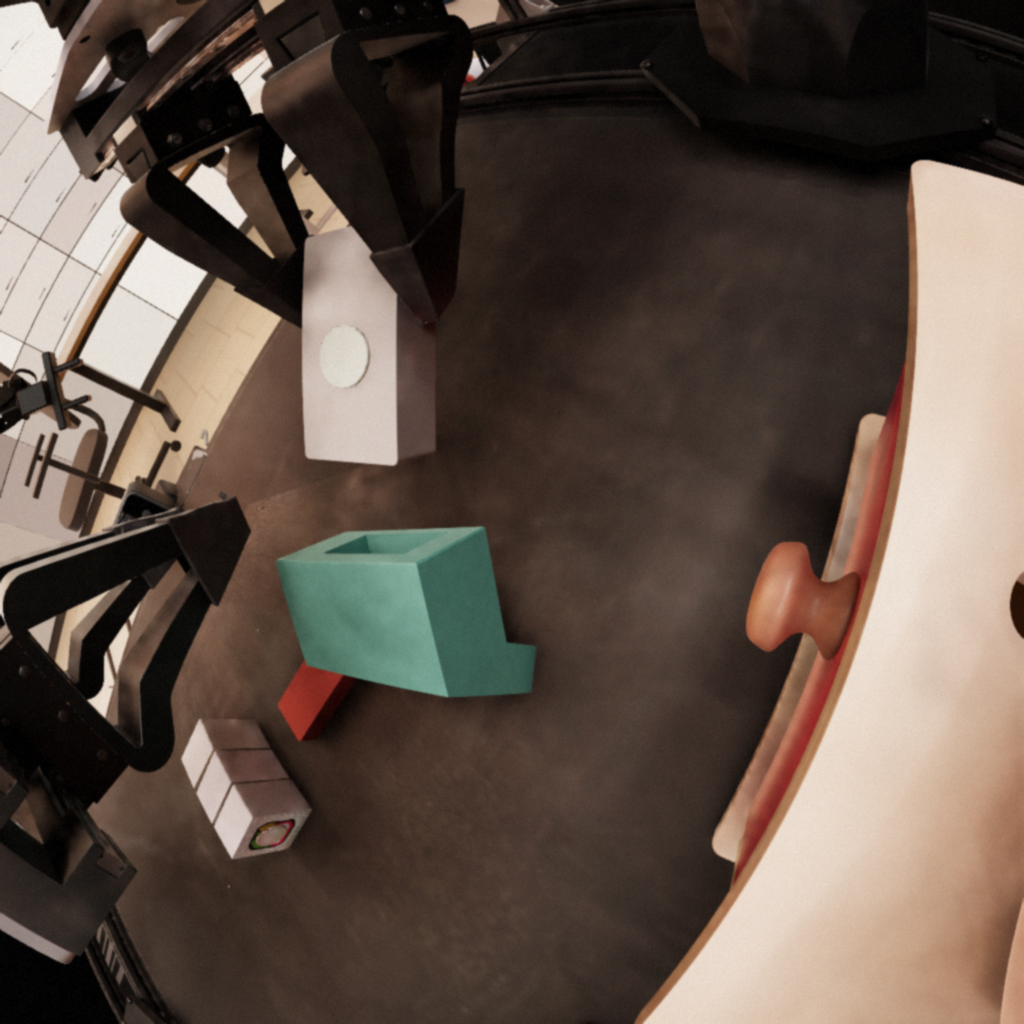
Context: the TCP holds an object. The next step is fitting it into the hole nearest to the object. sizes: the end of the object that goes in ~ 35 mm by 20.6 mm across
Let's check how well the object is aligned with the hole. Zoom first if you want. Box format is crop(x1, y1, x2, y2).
crop(170, 120, 670, 620)
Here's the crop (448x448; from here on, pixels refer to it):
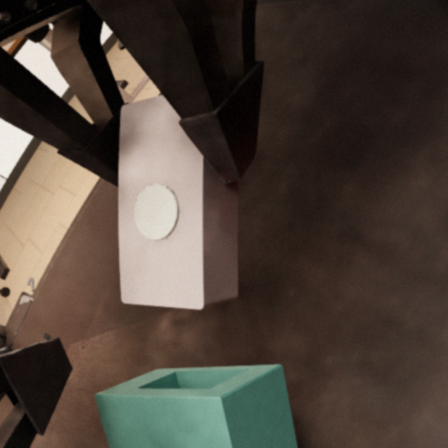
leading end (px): [178, 301]
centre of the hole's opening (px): [190, 379]
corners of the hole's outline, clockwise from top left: [136, 388], [176, 371], [249, 369], [209, 388]
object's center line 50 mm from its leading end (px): [177, 153]
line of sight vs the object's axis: 81°
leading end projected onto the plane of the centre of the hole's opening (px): [194, 378]

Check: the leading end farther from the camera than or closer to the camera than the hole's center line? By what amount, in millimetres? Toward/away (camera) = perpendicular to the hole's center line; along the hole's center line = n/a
closer, 1 mm

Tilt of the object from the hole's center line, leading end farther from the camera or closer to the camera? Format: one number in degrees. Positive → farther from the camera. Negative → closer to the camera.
7

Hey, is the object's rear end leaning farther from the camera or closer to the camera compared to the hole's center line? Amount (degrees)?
closer, 7°

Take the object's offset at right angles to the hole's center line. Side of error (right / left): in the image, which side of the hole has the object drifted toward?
Right

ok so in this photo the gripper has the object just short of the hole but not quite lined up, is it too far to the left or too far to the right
too far to the right

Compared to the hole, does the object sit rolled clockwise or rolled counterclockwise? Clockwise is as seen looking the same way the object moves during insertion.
counterclockwise

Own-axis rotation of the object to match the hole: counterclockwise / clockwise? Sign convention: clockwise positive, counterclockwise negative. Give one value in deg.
6

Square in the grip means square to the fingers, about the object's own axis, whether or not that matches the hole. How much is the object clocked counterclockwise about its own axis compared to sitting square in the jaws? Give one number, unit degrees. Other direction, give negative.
4
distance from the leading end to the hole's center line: 2 mm
